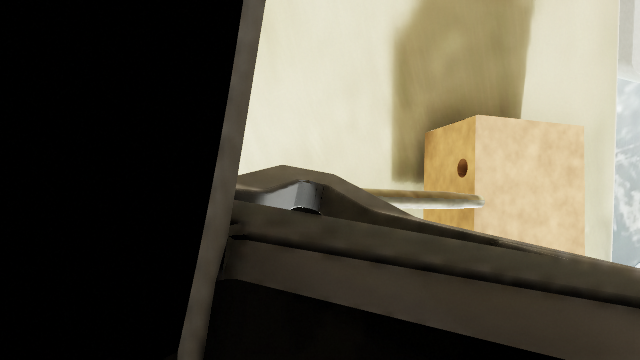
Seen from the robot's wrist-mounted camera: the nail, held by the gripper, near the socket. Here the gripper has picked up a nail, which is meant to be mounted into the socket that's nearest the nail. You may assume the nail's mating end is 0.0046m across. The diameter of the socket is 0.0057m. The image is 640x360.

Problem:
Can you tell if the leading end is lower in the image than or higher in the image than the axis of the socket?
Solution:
lower

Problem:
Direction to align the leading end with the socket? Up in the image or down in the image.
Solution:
up

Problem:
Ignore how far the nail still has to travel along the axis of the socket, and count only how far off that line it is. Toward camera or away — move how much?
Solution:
11.7 mm away from the camera.

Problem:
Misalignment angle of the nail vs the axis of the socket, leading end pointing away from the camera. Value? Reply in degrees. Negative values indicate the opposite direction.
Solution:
10

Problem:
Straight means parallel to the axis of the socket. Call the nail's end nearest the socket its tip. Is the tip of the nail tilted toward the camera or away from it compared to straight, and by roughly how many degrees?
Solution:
Away from the camera, 10°
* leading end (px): (480, 201)
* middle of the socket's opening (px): (462, 168)
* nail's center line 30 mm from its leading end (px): (388, 198)
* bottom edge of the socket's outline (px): (461, 177)
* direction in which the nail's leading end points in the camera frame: [0.90, 0.04, 0.42]
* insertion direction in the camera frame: [0.97, 0.06, 0.25]

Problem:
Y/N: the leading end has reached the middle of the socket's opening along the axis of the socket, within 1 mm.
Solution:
yes
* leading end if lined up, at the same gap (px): (460, 167)
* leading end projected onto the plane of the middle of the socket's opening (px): (483, 201)
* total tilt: 10 deg
